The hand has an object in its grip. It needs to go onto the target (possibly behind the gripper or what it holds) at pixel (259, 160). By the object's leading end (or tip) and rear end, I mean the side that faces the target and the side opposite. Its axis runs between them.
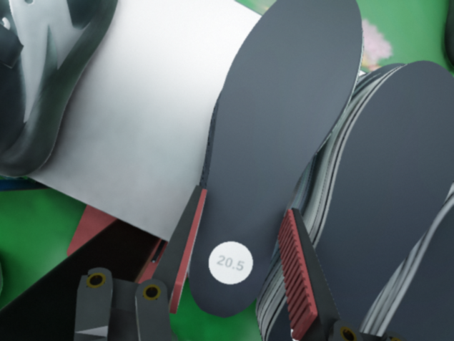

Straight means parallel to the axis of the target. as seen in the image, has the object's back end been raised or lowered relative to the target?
it's been raised.

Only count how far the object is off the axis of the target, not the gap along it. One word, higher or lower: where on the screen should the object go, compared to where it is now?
lower

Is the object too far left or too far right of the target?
left
